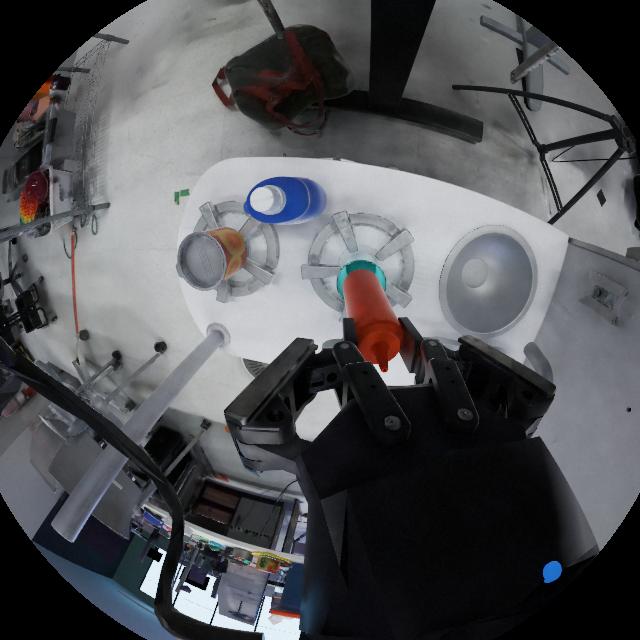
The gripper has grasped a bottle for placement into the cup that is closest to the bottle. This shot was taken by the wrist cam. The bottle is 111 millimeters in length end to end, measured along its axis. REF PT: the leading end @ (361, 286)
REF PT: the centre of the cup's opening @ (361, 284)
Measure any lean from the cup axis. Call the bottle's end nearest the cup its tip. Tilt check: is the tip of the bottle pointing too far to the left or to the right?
left
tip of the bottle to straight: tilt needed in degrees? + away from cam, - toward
+7°
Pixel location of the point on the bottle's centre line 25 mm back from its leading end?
(365, 298)
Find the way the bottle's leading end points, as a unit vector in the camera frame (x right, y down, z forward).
[0.01, -0.53, 0.85]
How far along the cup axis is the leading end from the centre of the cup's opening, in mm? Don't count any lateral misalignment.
Hard to tell from this far: probably 0 to 11 mm. A closer look would settle it.
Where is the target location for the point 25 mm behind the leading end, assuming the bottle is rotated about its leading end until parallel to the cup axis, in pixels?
(361, 295)
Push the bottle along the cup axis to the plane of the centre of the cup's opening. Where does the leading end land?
(361, 284)
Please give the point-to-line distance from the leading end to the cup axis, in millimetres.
0 mm
